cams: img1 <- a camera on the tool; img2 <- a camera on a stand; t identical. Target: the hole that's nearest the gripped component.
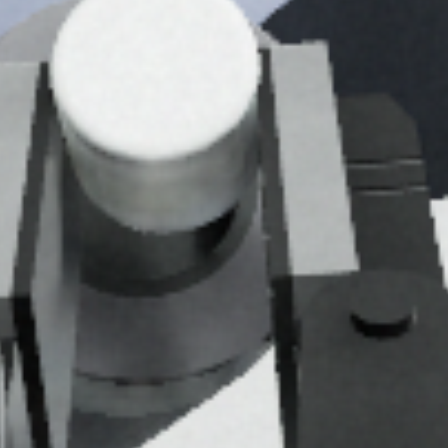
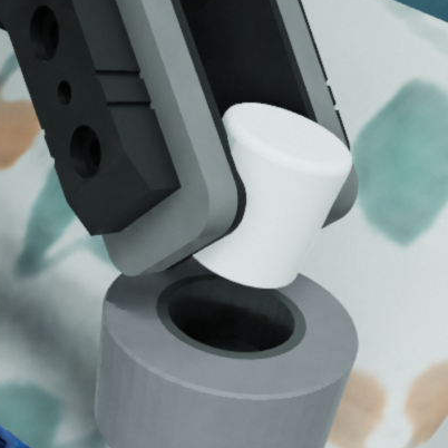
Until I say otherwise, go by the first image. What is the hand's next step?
Swing the gripped component's tail end 8 degrees right and 7 degrees toward the bottom of the picture, pivoting on its leading end. Move the gripped component 2 mm left. Then push it straight in.

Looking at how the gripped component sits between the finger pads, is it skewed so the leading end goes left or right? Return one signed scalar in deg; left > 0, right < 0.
0
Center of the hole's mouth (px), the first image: [140, 179]
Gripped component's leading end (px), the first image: [167, 143]
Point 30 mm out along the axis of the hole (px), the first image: [164, 92]
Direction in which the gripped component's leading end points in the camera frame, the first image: [0.00, 0.44, 0.90]
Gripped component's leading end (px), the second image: [238, 252]
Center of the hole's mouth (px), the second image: [231, 313]
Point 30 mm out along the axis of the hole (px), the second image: [271, 120]
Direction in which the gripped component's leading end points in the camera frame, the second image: [-0.29, 0.71, 0.64]
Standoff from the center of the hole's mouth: 11 mm
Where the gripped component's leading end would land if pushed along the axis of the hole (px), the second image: [225, 318]
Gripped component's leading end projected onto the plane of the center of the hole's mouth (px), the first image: [157, 173]

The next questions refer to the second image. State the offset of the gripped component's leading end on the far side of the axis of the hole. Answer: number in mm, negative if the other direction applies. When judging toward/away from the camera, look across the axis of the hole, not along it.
-2

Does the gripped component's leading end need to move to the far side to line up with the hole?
Yes
